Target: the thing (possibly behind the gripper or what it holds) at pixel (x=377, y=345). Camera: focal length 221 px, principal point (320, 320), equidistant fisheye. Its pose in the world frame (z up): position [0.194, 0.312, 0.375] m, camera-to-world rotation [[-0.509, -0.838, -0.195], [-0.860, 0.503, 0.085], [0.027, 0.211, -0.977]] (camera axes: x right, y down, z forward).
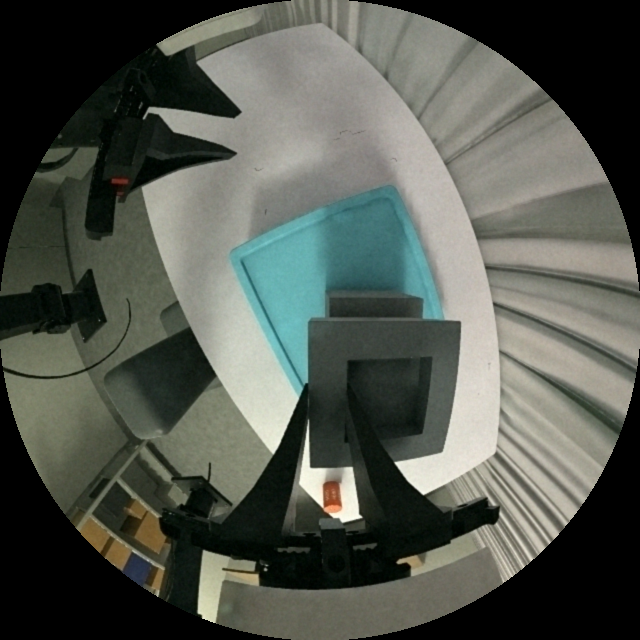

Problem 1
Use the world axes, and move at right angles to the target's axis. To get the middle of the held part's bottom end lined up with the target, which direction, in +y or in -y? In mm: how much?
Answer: 23 mm -y
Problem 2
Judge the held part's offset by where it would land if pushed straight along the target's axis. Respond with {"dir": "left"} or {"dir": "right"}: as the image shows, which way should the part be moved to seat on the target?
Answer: {"dir": "right"}
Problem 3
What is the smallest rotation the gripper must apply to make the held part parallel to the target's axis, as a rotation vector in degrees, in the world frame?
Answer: [-5, -9, 0]
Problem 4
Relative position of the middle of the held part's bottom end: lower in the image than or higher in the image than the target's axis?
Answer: Lower
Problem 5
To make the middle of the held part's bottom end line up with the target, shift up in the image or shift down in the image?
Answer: Up
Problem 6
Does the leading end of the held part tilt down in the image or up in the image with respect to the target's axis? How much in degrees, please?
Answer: 10° down
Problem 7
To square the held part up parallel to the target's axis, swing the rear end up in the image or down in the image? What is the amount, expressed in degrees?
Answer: 10° down
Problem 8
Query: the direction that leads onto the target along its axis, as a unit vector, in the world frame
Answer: [0.00, 0.00, -1.00]
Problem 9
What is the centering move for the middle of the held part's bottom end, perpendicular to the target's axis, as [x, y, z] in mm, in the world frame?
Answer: [5.8, -22.8, 0.0]
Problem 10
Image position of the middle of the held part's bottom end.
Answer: (361, 367)
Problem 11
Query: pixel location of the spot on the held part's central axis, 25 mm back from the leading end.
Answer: (367, 375)
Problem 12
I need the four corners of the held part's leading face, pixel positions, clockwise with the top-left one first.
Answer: (310, 317), (409, 317), (403, 409), (311, 414)
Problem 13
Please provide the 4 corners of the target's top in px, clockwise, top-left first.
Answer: (328, 297), (424, 297), (414, 384), (328, 390)
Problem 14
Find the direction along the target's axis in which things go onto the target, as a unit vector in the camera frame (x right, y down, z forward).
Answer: [-0.03, -0.21, 0.98]
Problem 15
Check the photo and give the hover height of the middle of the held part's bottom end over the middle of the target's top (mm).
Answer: 11
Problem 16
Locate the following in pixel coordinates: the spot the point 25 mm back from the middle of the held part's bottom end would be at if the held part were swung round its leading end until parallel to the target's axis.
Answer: (367, 380)
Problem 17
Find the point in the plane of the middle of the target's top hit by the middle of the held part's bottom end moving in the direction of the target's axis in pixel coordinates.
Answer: (358, 362)
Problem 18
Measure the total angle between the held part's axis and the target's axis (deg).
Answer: 10
